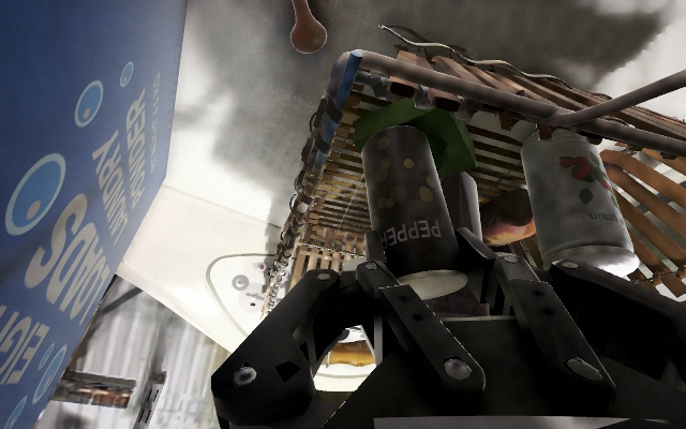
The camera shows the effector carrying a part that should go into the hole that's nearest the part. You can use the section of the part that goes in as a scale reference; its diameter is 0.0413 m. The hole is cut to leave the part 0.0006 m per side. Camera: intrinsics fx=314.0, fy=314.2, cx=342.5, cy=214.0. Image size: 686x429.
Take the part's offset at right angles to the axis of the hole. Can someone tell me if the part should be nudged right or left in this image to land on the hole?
It should be nudged right.

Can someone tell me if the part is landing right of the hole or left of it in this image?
It's landing left of it.

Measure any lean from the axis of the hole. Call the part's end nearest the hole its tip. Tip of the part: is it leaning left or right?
Left.

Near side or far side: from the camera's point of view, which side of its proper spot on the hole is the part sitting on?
Near side

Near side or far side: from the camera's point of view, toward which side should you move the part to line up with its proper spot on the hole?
Far side

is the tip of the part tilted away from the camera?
no

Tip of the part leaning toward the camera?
Yes
